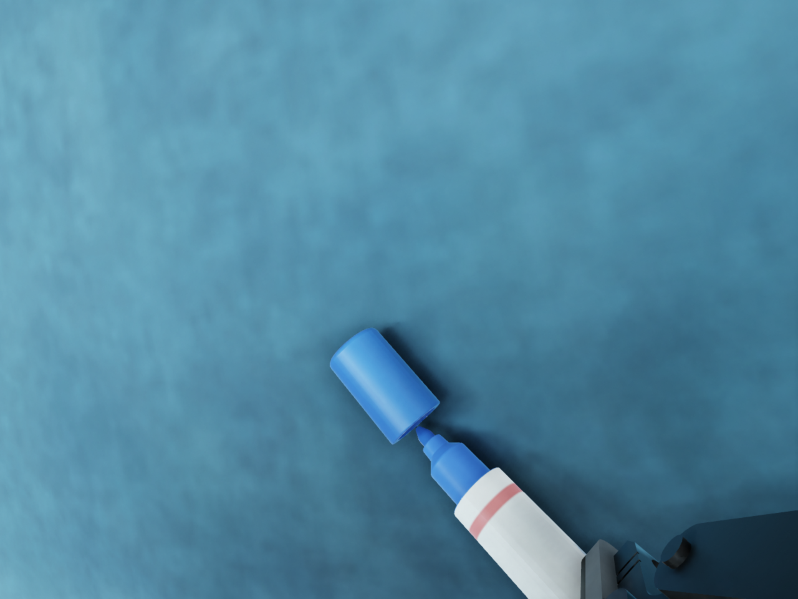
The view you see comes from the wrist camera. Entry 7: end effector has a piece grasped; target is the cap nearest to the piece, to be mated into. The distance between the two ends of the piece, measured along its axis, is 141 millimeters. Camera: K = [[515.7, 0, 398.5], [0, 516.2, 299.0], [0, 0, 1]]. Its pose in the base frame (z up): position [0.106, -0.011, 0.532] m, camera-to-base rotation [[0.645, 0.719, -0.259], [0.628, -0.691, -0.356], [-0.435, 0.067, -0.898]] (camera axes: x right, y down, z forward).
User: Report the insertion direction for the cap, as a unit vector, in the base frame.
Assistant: [-1.00, 0.00, 0.00]
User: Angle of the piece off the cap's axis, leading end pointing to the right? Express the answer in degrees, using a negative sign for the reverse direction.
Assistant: -3
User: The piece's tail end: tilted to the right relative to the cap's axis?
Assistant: Yes
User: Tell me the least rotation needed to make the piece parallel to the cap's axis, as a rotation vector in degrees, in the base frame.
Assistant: [0, 14, -12]
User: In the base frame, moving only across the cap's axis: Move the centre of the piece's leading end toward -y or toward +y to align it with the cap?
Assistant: +y
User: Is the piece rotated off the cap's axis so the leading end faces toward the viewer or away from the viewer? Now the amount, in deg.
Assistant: Away, 18°
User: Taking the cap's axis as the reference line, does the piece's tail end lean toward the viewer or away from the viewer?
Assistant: Toward
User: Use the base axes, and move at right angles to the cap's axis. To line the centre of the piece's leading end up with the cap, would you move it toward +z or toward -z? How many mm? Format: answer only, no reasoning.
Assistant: +z, 3.5 mm
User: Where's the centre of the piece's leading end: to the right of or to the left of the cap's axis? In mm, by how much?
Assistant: Left, 0.7 mm
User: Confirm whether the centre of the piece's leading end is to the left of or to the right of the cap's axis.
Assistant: Left
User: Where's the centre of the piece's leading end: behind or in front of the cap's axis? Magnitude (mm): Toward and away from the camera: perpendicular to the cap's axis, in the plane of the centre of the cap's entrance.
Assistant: Hard to tell from this view: somewhere between 11.0 mm in front and 9.0 mm behind. A closer look or another angle would help.
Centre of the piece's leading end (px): [417, 427]
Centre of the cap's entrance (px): [416, 423]
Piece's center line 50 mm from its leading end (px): [545, 564]
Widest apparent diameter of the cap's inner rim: 47 px
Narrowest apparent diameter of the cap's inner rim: 3 px
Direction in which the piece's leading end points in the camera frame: [-0.64, -0.56, 0.53]
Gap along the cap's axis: 0.8 mm
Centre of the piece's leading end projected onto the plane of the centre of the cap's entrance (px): [415, 425]
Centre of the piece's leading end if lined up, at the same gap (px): [418, 425]
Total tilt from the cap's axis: 18°
